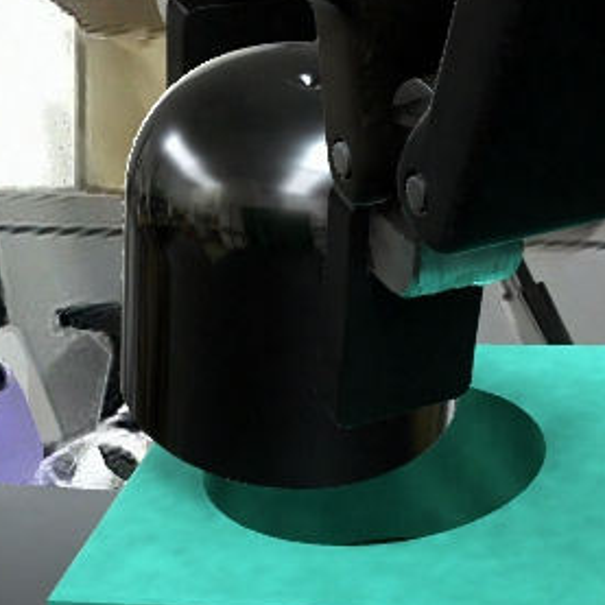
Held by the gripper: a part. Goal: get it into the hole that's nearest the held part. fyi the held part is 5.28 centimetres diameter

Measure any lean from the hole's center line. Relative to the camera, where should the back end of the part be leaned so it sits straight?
Away from the camera

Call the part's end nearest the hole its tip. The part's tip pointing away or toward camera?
away

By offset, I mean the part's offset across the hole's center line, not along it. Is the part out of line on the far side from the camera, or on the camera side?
On the far side from the camera, 5.5 mm.

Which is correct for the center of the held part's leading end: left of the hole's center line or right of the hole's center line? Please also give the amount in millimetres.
11.5 mm left

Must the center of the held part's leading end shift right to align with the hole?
yes

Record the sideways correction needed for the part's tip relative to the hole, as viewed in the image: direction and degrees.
Right, 9°

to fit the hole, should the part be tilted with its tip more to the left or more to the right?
right
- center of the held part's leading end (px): [289, 376]
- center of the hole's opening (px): [373, 455]
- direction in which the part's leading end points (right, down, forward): [-0.06, 0.85, 0.53]
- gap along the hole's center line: 12.6 mm
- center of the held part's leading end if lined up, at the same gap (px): [365, 382]
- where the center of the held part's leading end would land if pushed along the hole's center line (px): [298, 448]
